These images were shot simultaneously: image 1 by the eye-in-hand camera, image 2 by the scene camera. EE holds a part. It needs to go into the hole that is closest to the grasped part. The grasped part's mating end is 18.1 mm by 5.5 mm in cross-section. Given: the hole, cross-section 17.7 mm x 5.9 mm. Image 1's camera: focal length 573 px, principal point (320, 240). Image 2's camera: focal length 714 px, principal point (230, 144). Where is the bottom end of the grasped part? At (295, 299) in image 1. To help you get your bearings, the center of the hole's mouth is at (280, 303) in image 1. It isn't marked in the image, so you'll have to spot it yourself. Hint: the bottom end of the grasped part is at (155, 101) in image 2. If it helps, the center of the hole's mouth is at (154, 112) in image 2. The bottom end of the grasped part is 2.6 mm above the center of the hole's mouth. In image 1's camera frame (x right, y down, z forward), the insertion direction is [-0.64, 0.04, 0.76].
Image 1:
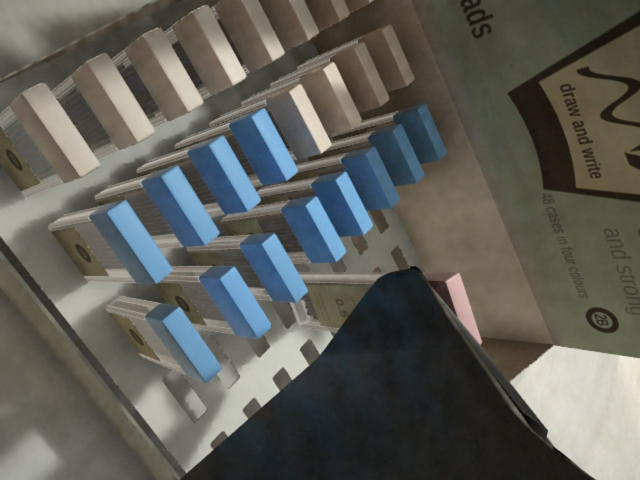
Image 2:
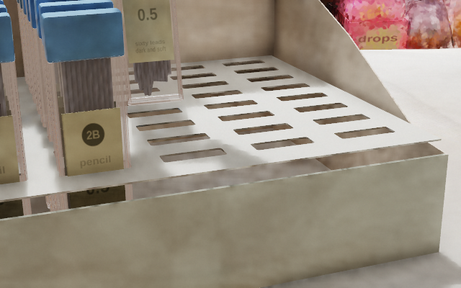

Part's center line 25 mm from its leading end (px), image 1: (339, 303)
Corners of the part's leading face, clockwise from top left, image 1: (279, 278), (292, 271), (310, 320), (298, 328)
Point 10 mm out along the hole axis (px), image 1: (298, 305)
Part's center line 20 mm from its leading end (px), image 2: (149, 41)
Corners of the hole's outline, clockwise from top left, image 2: (125, 113), (178, 107), (183, 112), (129, 118)
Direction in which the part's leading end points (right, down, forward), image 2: [0.04, 0.90, 0.42]
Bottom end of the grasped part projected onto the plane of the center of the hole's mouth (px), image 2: (155, 108)
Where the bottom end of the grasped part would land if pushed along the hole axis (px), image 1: (290, 299)
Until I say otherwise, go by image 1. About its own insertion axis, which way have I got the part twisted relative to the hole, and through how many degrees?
Clockwise, through 12.6 degrees.
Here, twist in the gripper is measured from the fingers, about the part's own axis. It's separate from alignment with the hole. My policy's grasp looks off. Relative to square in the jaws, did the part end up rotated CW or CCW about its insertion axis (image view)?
CW
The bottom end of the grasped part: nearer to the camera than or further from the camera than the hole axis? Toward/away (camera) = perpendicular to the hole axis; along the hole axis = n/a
Further
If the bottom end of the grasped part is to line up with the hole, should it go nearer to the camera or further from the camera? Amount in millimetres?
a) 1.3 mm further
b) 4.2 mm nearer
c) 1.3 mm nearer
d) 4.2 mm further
b
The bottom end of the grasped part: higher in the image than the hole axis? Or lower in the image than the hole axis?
Higher
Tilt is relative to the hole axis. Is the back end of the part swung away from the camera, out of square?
No
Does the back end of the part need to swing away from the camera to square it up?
Yes
